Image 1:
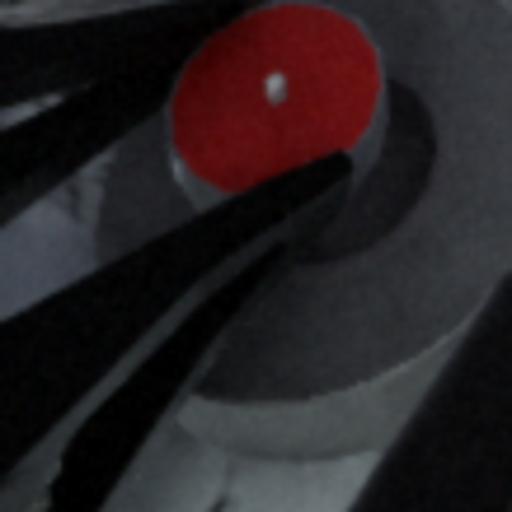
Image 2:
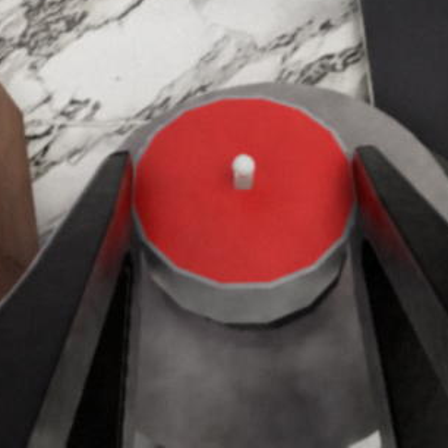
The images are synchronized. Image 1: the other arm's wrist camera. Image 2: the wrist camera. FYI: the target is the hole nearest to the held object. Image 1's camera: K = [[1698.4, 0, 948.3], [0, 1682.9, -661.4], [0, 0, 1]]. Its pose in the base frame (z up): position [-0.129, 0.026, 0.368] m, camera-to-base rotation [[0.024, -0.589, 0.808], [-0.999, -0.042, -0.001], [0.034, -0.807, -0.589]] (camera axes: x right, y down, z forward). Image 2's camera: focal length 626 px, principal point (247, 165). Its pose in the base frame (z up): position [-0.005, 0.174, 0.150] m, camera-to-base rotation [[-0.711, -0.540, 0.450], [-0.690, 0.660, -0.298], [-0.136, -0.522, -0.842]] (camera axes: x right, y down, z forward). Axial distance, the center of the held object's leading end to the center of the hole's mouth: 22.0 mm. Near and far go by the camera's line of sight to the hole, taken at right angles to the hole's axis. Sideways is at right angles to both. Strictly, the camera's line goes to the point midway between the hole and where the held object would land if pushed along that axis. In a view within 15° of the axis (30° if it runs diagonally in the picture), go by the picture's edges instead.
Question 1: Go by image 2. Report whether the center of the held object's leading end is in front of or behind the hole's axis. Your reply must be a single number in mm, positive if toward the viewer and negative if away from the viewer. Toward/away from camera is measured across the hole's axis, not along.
+6.5
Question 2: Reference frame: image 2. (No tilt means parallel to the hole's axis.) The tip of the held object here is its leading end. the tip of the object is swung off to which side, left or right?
left
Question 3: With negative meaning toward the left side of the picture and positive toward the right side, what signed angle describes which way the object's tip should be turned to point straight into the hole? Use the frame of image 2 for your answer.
+8.2°
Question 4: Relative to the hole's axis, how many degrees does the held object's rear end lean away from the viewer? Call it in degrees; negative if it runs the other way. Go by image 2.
+0.9
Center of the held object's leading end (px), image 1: (283, 129)
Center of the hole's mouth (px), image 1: (335, 164)
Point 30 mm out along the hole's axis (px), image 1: (307, 84)
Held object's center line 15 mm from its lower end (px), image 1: (276, 92)
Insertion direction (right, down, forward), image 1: [-0.03, 0.81, 0.59]
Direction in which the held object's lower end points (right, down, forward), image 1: [-0.16, 0.76, 0.63]
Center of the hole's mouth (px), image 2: (256, 241)
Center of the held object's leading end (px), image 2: (244, 223)
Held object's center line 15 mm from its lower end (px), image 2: (243, 178)
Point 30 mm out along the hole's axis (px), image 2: (236, 170)
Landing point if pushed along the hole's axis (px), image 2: (258, 269)
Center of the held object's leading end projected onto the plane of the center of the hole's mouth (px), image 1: (305, 187)
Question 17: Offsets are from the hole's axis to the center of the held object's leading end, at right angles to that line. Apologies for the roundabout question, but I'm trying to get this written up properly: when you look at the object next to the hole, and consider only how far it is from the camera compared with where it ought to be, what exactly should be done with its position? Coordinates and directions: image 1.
Move it farther from the camera
